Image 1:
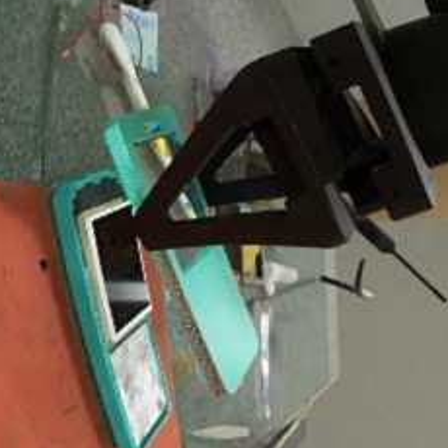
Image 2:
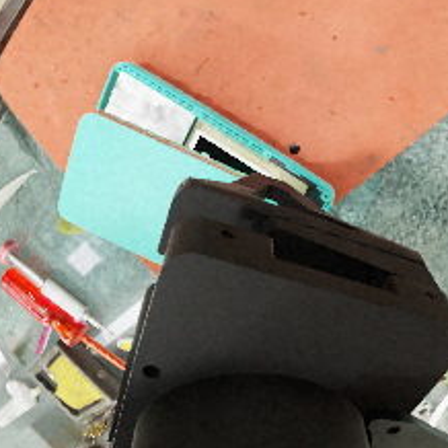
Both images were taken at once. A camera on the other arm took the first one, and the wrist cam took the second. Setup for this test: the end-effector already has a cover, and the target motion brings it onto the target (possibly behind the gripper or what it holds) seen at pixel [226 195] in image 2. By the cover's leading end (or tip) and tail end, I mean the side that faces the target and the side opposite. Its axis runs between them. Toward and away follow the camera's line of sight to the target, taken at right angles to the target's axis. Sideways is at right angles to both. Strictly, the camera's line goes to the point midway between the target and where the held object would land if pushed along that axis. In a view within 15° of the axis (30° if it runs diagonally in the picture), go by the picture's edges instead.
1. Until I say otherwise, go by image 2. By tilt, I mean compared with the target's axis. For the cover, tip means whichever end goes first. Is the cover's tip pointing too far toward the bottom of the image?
No
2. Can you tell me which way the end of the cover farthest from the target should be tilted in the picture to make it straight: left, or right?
Left
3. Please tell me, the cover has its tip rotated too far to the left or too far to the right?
Too far to the left.
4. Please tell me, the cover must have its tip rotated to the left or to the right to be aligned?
To the right.
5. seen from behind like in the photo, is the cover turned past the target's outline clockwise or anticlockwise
anticlockwise
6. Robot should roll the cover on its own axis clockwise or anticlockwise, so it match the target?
clockwise
